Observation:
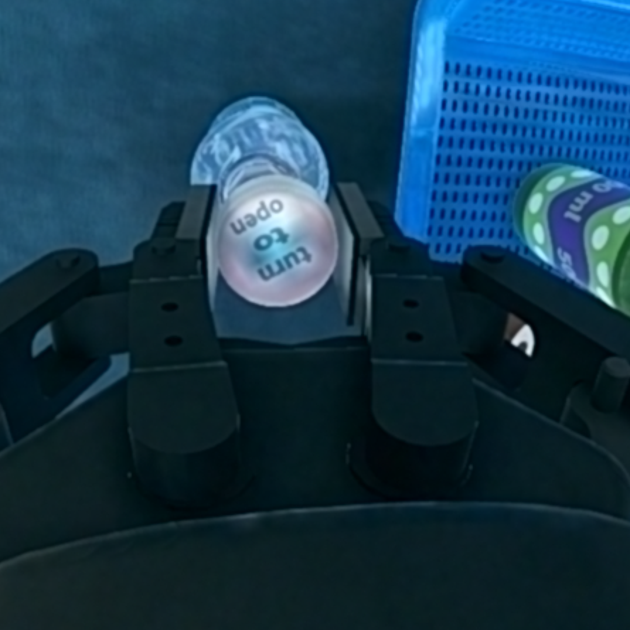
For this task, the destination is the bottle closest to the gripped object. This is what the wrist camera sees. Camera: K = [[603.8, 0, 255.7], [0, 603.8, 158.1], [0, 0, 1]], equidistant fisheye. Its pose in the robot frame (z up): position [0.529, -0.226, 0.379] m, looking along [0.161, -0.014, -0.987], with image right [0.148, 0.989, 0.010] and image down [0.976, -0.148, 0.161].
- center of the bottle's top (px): (261,203)
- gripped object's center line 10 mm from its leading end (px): (275,242)
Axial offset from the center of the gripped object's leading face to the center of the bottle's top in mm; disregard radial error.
Unclear from nearly end-on: about 56 to 79 mm. A side view would settle it.
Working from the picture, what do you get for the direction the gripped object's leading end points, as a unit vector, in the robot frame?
[0.03, 0.00, -1.00]
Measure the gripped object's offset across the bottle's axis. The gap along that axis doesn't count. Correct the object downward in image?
Yes
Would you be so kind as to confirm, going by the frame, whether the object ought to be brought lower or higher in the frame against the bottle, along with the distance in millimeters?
Lower, 7.5 mm
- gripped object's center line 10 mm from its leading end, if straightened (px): (276,244)
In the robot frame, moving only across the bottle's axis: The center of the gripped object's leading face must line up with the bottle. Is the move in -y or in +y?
-y
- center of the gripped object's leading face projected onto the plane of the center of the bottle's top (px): (267,183)
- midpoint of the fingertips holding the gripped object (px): (274,227)
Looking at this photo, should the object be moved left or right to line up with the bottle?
It should be moved left.
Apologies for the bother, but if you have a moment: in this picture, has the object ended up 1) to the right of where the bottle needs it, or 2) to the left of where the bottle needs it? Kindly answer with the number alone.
1
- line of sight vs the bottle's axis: 14°
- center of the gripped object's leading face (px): (274,232)
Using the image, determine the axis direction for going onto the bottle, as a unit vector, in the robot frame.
[0.00, 0.00, -1.00]
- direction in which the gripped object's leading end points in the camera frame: [-0.01, -0.13, 0.99]
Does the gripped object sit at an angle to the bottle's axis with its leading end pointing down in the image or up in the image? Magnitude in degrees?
2° down
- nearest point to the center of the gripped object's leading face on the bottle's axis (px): (265,259)
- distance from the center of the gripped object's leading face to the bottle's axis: 7.8 mm
